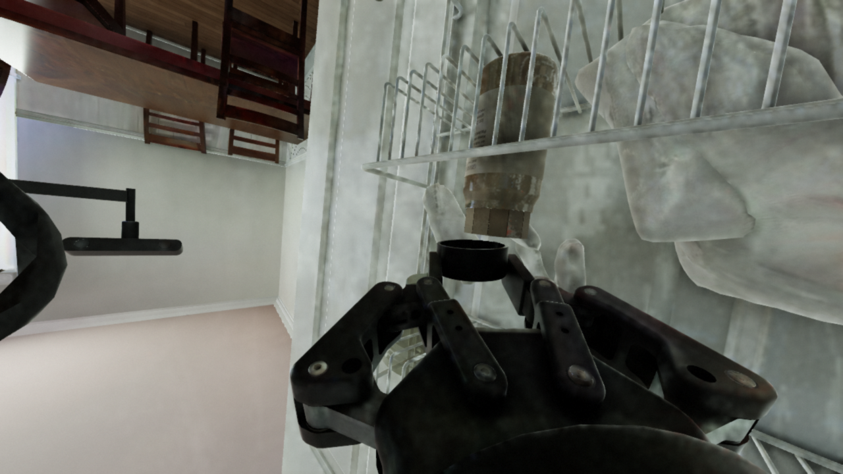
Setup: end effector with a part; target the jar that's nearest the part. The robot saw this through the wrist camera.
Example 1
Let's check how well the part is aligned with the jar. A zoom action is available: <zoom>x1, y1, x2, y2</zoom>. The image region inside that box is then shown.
<zoom>390, 120, 590, 320</zoom>
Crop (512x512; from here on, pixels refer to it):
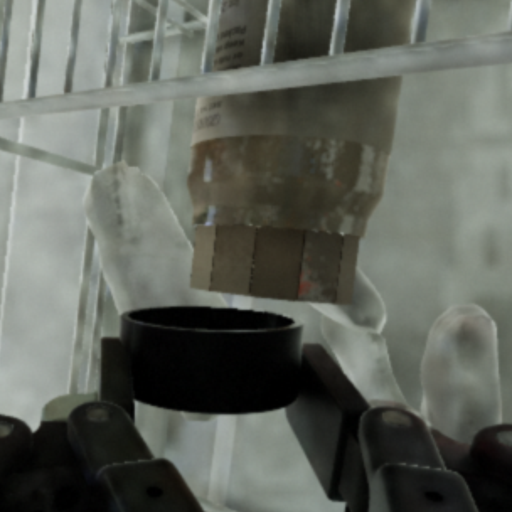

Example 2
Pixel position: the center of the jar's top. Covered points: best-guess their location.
(267, 296)

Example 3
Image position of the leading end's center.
(209, 317)

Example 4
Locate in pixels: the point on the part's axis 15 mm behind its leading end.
(207, 375)

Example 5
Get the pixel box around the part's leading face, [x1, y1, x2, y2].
[120, 306, 303, 332]

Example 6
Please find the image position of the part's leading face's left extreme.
(121, 313)

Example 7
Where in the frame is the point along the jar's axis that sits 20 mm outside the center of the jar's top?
(257, 374)

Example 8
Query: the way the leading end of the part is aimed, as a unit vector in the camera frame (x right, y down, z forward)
[0.01, -0.99, -0.12]

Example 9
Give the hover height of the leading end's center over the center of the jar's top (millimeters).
7 mm

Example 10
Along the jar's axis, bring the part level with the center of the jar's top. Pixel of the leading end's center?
(212, 290)

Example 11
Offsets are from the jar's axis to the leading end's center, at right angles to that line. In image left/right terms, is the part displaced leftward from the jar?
Yes

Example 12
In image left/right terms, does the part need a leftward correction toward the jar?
No

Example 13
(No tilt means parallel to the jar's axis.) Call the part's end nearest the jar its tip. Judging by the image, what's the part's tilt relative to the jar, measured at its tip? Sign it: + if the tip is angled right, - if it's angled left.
-4°

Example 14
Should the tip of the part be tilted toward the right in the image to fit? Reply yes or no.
yes

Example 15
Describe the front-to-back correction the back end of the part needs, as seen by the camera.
Leaning toward the camera
